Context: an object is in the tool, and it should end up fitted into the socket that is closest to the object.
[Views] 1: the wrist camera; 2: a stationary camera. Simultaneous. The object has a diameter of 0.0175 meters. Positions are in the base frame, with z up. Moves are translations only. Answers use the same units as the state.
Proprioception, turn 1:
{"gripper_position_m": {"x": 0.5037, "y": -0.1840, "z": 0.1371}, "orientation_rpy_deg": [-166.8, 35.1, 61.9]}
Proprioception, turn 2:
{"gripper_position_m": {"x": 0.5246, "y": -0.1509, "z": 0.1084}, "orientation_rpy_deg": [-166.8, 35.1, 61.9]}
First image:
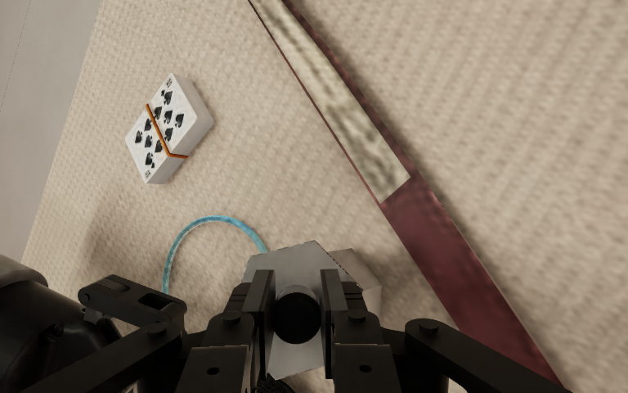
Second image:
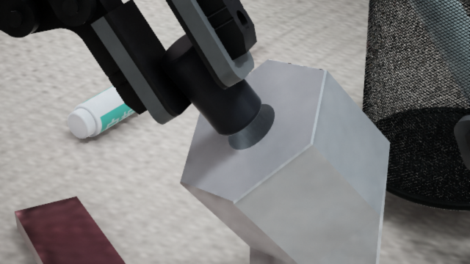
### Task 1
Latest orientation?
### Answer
[-166.8, 35.1, 61.9]

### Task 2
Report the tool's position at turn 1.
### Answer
{"x": 0.5037, "y": -0.1840, "z": 0.1371}
